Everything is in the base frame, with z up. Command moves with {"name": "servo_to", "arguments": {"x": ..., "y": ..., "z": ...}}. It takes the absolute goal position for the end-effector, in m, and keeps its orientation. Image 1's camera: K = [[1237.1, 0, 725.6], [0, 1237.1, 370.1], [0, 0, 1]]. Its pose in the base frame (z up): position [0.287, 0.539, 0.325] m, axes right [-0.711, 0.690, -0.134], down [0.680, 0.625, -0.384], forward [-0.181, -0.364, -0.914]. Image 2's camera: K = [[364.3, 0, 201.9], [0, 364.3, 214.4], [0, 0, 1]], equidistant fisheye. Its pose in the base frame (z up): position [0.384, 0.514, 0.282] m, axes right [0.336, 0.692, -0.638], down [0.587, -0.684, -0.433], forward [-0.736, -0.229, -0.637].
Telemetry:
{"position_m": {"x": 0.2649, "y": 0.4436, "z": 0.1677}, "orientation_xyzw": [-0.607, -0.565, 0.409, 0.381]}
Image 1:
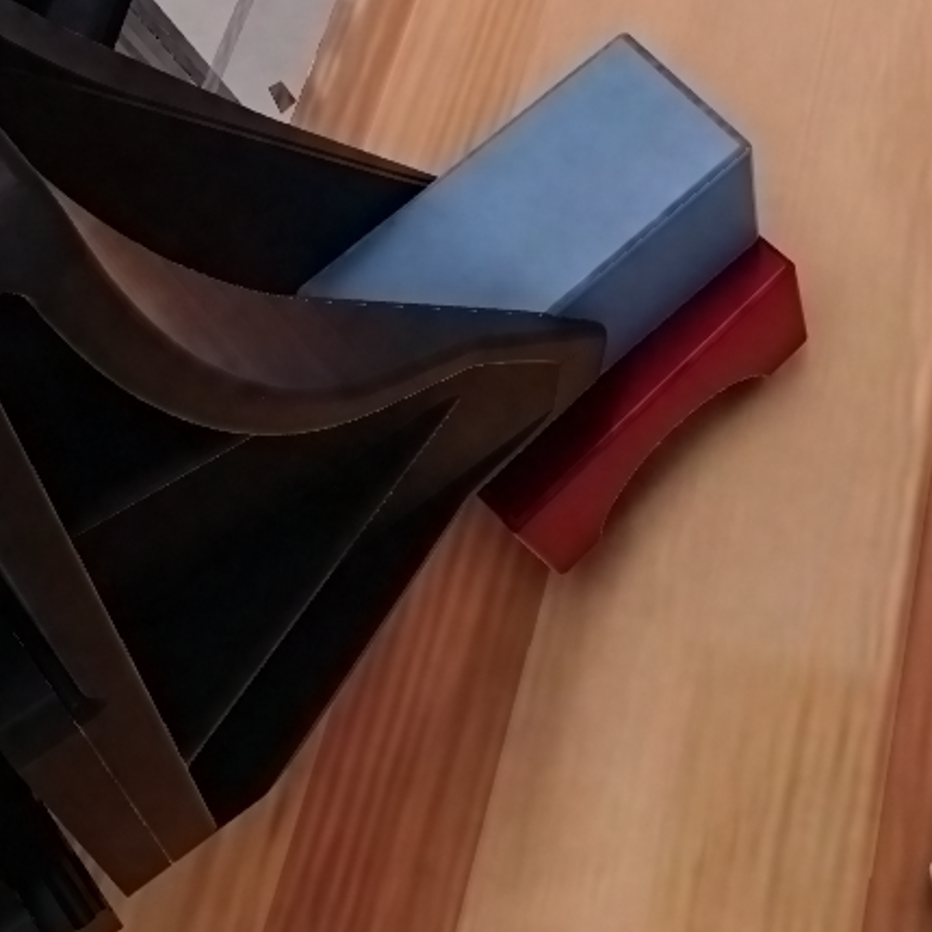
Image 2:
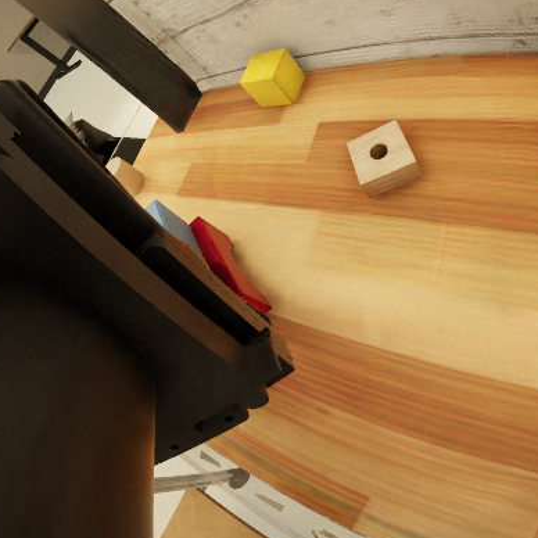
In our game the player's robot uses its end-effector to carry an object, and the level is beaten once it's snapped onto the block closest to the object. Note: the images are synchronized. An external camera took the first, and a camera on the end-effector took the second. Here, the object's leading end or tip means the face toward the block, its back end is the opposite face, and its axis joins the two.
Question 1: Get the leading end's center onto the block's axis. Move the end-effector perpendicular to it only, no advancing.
{"name": "servo_to", "arguments": {"x": 0.2648, "y": 0.4507, "z": 0.1677}}
